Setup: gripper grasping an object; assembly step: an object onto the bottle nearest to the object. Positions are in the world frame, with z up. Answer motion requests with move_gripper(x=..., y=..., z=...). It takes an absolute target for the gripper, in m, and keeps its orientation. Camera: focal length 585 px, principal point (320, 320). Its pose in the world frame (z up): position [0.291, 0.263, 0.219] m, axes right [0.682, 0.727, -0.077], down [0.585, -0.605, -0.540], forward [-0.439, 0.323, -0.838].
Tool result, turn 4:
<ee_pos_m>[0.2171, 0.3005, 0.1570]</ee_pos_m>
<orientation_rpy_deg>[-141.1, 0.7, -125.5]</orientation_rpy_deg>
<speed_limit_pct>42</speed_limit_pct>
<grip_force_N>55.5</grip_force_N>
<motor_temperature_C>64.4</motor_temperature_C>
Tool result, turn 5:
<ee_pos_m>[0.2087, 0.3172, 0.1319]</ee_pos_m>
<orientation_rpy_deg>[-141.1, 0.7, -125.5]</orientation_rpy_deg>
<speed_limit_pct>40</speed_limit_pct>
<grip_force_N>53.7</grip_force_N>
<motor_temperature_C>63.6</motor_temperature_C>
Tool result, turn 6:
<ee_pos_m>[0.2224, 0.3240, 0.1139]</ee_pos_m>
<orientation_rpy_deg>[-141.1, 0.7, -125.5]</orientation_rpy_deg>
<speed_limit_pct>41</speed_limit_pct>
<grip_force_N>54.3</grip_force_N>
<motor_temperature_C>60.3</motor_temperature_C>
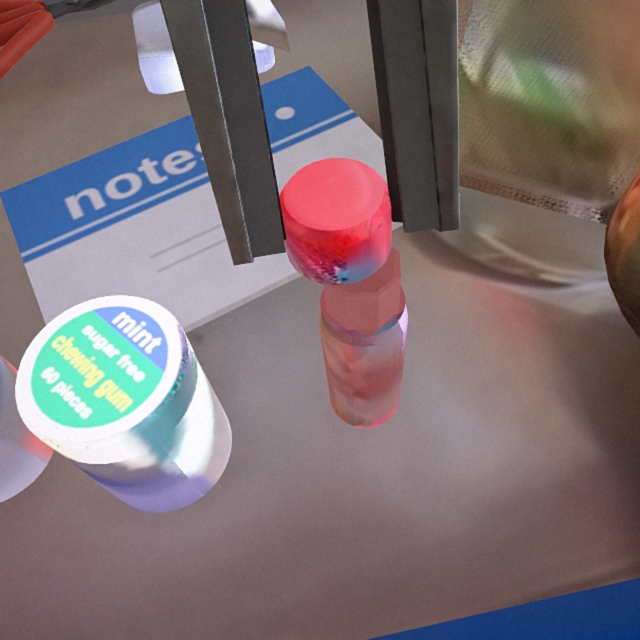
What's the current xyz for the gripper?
[0.2224, 0.3240, 0.1139]

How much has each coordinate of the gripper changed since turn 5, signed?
[0.0137, 0.0068, -0.0180]

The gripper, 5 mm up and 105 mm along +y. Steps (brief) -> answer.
Now at [0.2224, 0.3240, 0.1139]
Move by [0.0000, 0.1050, 0.0050]
x: 0.2224 + 0.0000 = 0.2224
y: 0.3240 + 0.1050 = 0.4290
z: 0.1139 + 0.0050 = 0.1189
=> move_gripper(x=0.2224, y=0.4290, z=0.1189)
